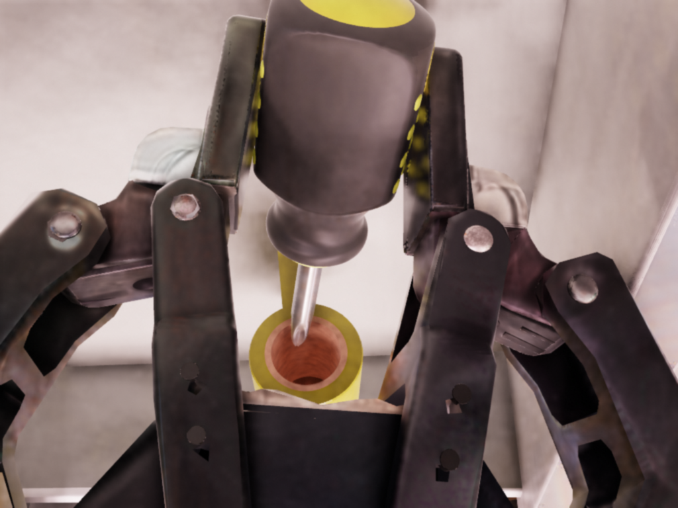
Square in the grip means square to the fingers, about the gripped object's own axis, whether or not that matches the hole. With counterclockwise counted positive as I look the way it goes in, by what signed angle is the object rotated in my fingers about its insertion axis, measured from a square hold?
3°

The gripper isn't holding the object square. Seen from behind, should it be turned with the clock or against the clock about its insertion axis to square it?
It should be turned with the clock.

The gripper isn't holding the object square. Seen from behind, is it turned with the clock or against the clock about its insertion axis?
It's turned against the clock.

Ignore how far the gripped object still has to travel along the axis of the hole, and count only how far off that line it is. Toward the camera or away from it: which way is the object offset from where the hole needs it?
Away

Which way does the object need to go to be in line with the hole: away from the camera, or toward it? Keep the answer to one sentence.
It needs to go toward the camera.

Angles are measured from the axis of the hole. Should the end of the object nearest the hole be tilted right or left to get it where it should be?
right

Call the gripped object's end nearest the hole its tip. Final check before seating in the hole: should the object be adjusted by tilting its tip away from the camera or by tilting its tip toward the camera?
It should be adjusted by tilting its tip 12° away from the camera.

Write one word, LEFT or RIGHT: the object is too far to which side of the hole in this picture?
LEFT

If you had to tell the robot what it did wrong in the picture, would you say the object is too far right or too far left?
I'd say it's too far left.
